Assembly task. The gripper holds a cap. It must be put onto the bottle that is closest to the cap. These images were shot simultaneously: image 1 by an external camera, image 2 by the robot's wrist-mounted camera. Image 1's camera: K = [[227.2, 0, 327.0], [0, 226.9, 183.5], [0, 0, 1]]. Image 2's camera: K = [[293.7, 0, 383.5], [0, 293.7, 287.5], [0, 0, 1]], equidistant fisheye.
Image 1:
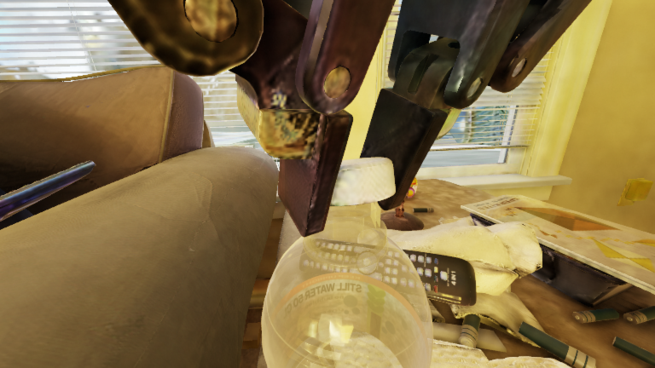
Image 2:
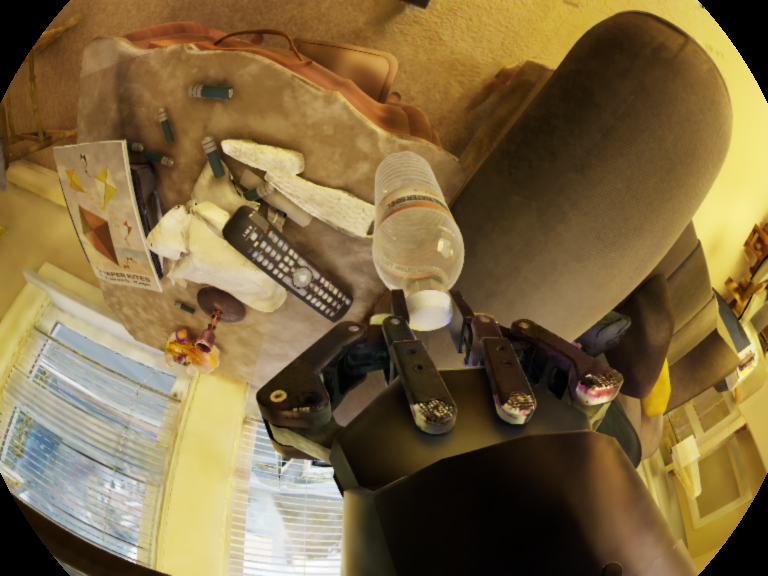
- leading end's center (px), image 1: (350, 194)
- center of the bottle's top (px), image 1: (345, 203)
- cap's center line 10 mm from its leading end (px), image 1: (347, 165)
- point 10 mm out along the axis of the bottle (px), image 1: (345, 175)
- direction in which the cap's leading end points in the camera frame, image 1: [0.12, 0.98, 0.16]
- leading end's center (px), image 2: (426, 303)
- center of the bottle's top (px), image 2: (427, 300)
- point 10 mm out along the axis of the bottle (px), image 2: (429, 313)
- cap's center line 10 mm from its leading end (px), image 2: (428, 319)
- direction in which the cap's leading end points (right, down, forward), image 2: [-0.02, -0.82, 0.57]
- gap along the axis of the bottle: 4 mm
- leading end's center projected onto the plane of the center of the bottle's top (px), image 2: (425, 299)
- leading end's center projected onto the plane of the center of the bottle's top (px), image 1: (350, 204)
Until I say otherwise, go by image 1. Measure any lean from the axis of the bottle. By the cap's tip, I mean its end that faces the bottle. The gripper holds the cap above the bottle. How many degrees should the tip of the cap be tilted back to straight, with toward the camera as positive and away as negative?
-8°
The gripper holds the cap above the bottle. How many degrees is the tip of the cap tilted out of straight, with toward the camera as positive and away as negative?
+8°
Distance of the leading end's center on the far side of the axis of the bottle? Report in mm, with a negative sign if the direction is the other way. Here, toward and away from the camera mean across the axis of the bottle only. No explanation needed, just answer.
-1
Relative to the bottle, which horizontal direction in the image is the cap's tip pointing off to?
Right
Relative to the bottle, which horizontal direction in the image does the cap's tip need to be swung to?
Left
